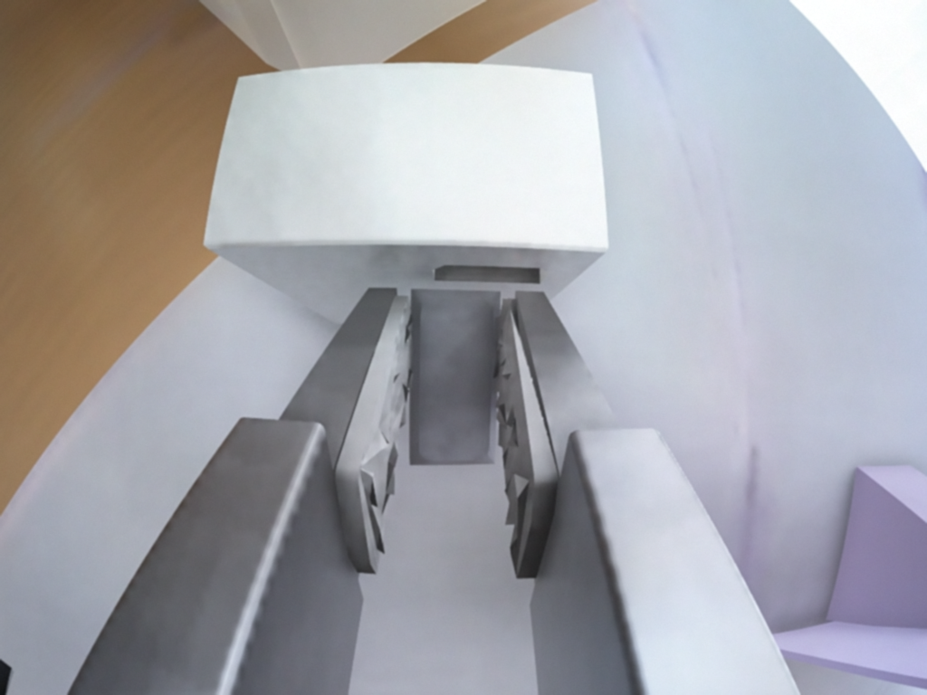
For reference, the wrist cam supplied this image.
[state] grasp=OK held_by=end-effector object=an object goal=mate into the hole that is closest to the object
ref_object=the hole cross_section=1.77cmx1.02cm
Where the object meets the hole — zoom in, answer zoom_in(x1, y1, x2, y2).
zoom_in(270, 170, 630, 530)
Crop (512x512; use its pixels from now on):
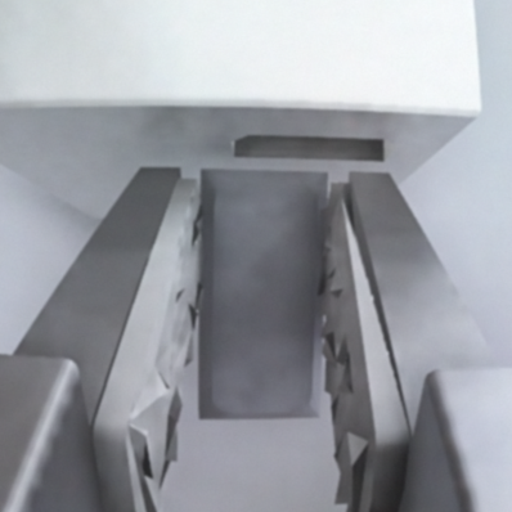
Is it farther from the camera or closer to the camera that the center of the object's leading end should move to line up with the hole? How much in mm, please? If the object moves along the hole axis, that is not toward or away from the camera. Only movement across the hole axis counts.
Closer, 2.2 mm
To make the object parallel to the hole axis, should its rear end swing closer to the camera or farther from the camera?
Closer
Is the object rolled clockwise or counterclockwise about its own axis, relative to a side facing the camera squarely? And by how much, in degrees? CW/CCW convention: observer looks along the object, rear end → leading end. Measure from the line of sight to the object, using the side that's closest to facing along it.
Clockwise, 7 deg
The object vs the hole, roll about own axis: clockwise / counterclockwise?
Clockwise
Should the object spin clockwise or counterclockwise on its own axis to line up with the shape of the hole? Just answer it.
Counterclockwise
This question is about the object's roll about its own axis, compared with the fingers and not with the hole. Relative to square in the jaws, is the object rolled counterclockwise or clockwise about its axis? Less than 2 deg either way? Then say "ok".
Clockwise
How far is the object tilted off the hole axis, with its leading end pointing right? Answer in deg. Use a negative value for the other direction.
0
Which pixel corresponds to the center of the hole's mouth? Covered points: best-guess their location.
(313,148)
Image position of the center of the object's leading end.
(263,170)
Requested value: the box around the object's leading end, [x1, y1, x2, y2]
[200, 168, 326, 173]
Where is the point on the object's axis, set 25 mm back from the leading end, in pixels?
(259,388)
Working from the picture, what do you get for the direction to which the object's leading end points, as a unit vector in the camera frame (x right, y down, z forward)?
[0.02, -1.00, -0.08]
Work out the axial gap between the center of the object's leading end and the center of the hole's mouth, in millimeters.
2.1 mm
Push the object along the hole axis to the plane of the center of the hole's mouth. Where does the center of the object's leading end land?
(264,152)
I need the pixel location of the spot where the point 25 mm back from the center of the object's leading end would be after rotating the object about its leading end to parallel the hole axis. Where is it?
(259,395)
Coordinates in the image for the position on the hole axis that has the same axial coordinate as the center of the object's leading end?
(313,167)
